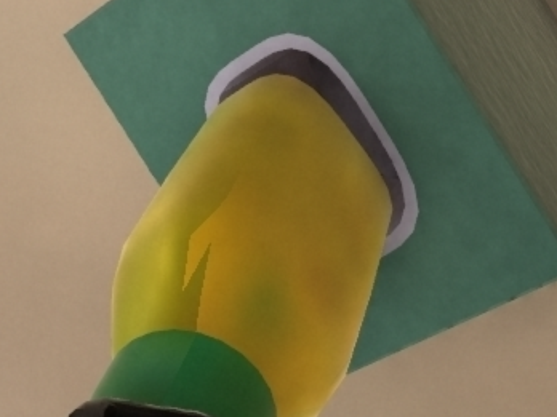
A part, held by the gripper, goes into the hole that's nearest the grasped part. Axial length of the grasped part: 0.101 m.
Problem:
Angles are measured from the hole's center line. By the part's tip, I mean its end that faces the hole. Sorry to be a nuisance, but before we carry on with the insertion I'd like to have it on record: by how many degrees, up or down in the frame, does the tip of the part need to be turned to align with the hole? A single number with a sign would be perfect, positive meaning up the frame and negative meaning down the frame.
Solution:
-6°

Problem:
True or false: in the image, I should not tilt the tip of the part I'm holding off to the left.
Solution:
True
